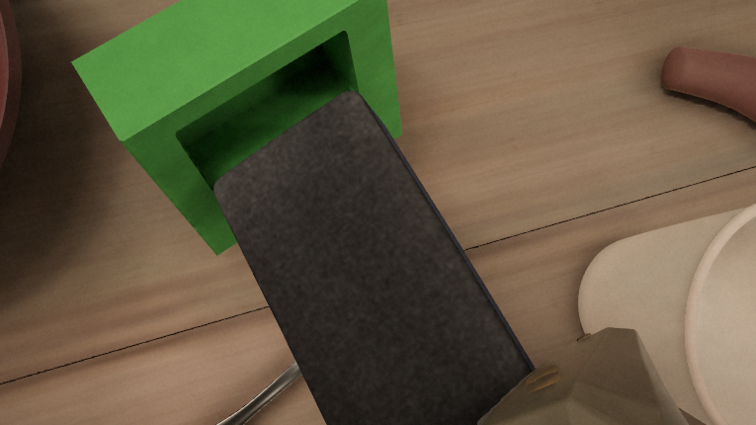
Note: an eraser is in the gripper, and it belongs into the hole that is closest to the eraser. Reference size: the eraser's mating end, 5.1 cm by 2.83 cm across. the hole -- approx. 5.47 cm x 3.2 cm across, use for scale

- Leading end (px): (298, 146)
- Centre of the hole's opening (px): (276, 114)
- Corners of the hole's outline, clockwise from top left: (172, 133), (346, 28), (360, 98), (213, 192)
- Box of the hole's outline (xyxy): [172, 28, 360, 192]
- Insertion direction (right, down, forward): [-0.57, -0.71, 0.41]
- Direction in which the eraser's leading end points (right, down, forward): [-0.48, -0.83, 0.30]
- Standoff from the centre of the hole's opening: 6 mm
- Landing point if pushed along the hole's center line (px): (288, 133)

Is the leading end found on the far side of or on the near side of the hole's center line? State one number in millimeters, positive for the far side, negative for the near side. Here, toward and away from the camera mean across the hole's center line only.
+11

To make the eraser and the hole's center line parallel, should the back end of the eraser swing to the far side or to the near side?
Near side

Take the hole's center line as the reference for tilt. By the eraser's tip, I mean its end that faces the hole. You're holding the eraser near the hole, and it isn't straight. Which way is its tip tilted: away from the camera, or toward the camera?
toward

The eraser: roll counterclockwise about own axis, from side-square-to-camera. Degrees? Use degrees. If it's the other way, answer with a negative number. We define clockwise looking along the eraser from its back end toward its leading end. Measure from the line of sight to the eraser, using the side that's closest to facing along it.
+11

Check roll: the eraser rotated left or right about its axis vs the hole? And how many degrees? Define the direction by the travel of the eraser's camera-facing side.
Left, 16°

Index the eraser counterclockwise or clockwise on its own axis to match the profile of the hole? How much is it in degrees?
Clockwise, 16°
